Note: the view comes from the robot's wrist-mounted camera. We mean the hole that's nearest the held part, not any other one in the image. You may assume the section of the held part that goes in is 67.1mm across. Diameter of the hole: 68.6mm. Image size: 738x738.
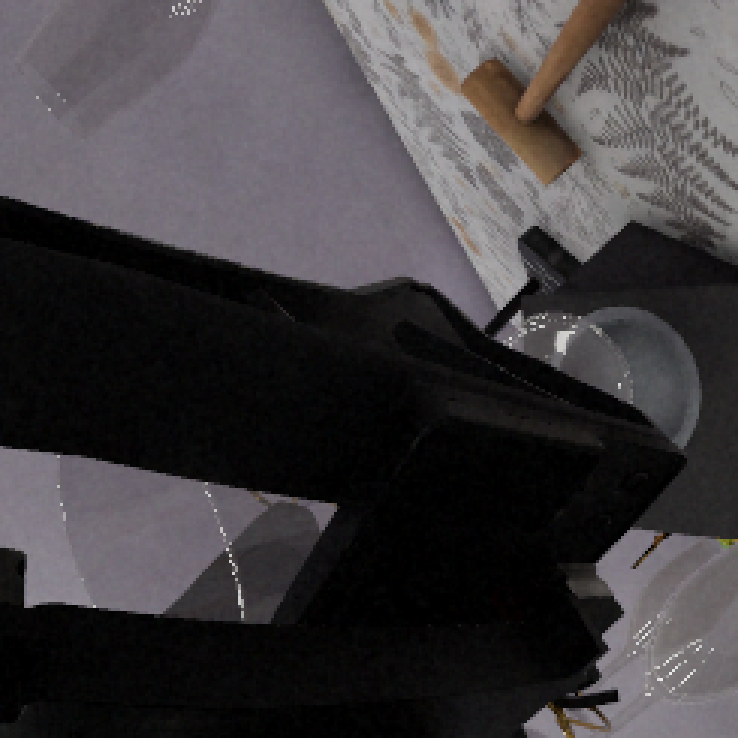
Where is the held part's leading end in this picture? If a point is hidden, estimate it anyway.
[556, 391]
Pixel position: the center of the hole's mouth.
[619, 392]
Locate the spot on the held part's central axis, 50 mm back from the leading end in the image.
[503, 412]
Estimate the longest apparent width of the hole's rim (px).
144 px
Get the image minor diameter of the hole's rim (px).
129 px
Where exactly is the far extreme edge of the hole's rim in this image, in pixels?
[559, 405]
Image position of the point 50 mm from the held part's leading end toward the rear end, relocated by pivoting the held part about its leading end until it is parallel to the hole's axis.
[484, 405]
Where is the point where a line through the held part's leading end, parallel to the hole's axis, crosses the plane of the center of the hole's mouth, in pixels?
[602, 382]
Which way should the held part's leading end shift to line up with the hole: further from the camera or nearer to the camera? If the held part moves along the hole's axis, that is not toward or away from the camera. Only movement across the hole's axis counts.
Nearer
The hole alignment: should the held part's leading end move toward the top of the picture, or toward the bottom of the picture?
Down
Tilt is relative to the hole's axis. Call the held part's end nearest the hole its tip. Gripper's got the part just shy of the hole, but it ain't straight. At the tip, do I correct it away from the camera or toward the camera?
Toward
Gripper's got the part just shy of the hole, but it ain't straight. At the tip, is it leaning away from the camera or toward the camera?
Away
